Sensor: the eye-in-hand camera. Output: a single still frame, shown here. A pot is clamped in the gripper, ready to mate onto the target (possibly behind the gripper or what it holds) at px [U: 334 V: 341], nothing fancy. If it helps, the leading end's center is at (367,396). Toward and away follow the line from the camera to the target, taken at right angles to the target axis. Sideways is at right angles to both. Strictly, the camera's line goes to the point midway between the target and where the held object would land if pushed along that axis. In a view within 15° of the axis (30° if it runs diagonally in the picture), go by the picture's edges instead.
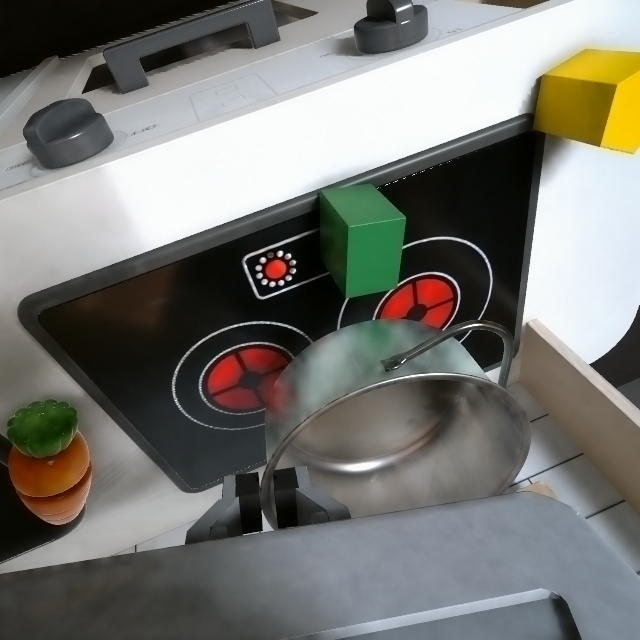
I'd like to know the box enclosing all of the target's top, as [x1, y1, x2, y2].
[30, 127, 538, 491]
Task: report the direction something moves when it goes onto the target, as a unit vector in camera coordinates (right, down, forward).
[-0.30, -0.60, 0.74]
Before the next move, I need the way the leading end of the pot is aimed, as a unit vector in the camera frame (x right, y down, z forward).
[-0.18, -0.55, 0.81]
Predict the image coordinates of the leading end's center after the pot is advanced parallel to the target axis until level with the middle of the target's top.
(337,338)
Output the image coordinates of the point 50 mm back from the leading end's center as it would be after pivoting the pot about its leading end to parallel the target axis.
(411,478)
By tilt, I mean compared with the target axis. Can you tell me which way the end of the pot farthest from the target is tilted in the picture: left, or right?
Left
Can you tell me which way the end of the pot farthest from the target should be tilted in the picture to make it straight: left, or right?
Right
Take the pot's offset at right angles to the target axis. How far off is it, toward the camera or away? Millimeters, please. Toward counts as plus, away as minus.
+1.7 mm
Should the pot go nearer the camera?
No
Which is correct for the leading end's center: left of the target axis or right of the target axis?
Right
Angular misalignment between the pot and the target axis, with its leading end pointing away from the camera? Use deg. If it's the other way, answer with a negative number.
7
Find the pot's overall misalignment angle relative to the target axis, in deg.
9°
